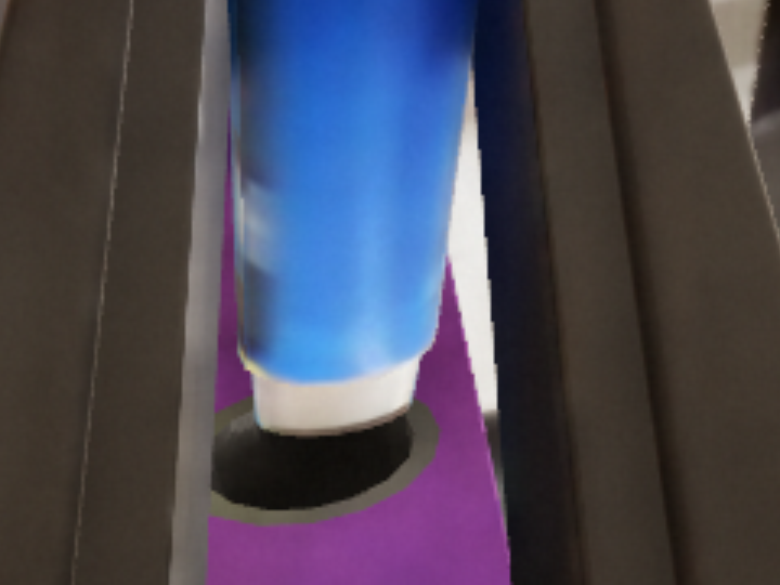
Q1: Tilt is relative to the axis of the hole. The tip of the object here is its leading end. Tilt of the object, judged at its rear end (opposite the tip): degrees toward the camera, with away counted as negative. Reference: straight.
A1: 14°
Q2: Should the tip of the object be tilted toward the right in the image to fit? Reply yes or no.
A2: yes
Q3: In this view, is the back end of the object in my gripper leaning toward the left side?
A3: No
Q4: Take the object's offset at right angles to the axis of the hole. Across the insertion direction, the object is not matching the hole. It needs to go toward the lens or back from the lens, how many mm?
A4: Toward the lens, 1.7 mm.
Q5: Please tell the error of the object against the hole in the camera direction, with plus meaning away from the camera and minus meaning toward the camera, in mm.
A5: +1.7 mm
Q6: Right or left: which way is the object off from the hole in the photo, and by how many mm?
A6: Right, 3.1 mm
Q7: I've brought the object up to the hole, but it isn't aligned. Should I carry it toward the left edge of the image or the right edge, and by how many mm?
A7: The left edge, 3.1 mm
